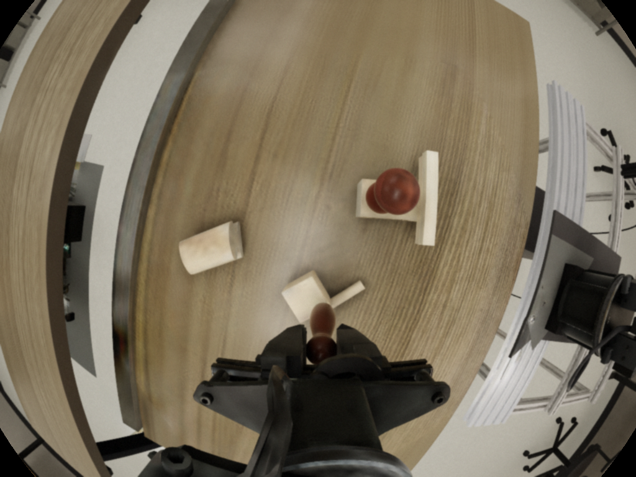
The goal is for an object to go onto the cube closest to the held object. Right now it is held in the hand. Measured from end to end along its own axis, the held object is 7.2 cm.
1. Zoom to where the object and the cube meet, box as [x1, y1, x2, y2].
[260, 240, 390, 370]
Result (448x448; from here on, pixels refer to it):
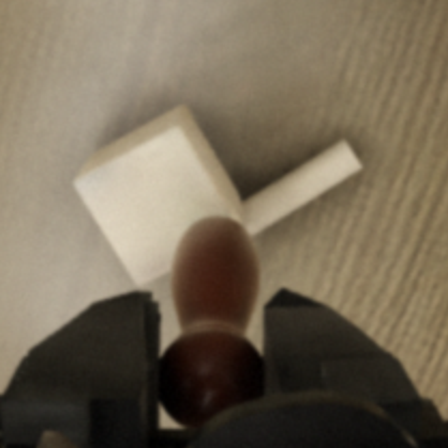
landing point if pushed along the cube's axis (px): [216, 245]
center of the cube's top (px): [157, 209]
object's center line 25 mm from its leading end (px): [215, 291]
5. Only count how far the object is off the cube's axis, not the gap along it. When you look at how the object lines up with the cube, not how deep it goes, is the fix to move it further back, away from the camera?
No
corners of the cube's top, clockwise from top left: [70, 184], [178, 125], [244, 234], [137, 289]
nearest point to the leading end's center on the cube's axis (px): [156, 214]
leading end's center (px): [216, 250]
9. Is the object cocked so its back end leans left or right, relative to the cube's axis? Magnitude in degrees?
0°
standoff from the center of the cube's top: 3.3 mm
